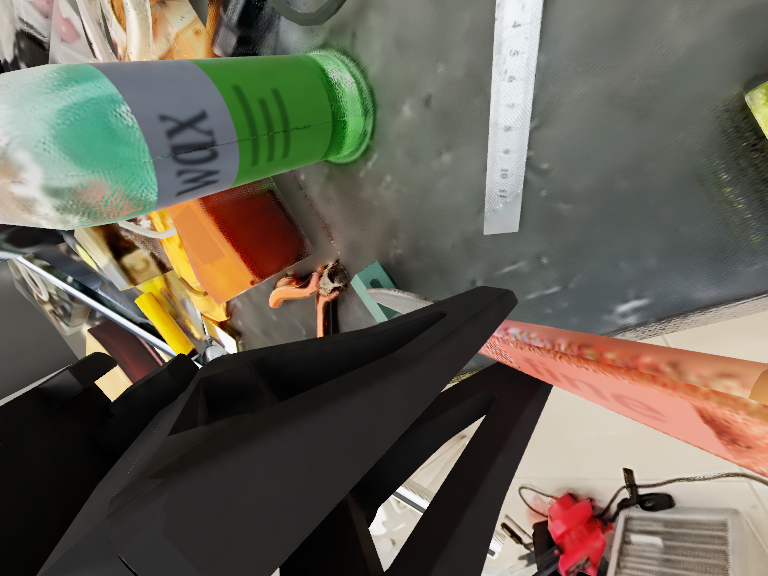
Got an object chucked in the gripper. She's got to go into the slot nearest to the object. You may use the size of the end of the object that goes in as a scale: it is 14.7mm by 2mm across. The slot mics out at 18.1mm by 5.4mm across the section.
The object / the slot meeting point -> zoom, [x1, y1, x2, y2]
[310, 250, 410, 350]
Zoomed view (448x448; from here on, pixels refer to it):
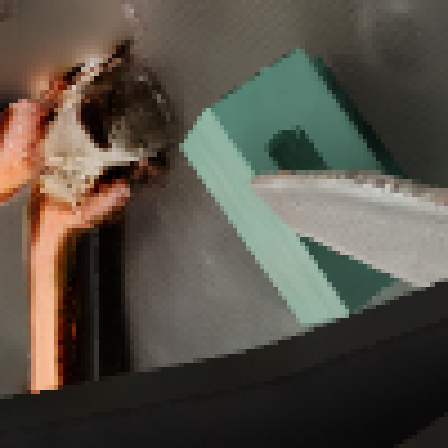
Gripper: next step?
Swing the object's back end 8.4 degrees to the left and 10.0 degrees toward the top of the picture, pivoting on its leading end. Turn it 11.8 degrees clockwise, as seen from its back end. Move the object 6.3 mm to the right and 2.0 mm toward the top of the picture. Then slide it straight in.
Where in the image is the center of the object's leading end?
(273,202)
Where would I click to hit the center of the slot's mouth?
(318,191)
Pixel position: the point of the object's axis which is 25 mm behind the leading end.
(337,220)
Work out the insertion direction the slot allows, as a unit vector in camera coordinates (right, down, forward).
[-0.17, 0.12, 0.98]
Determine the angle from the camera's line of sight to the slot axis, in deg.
11.4
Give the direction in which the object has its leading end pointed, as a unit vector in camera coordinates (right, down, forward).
[-0.31, -0.06, 0.95]
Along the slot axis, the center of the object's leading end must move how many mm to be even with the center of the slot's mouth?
Unclear from nearly end-on: about 0 to 14 mm. A look from the side would help.
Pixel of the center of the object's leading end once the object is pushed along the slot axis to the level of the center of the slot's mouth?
(269,206)
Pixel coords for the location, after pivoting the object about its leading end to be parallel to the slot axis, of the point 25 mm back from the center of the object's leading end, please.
(305,179)
